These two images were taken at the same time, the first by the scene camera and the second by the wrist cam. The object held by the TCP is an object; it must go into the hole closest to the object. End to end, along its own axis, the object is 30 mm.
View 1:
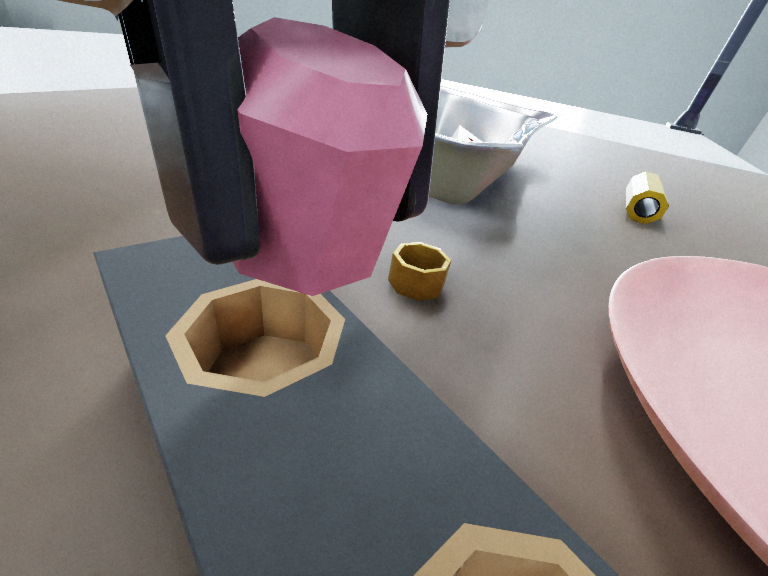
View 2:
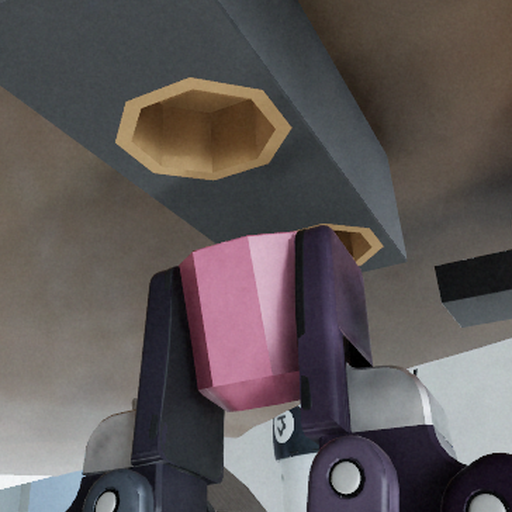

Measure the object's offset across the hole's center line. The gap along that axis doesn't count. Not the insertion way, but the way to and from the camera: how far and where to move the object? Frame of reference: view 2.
4.1 mm closer to the camera
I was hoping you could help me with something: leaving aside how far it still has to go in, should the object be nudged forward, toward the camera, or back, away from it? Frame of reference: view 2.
forward
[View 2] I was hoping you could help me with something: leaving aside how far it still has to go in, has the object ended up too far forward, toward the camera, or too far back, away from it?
back
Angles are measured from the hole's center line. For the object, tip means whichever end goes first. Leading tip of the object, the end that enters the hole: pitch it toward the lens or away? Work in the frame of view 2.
Away
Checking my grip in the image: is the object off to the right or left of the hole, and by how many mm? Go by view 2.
Right, 9.0 mm
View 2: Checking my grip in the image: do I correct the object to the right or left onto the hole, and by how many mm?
Left, 9.0 mm
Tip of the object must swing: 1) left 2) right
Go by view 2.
2
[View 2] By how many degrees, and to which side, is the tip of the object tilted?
7° to the left
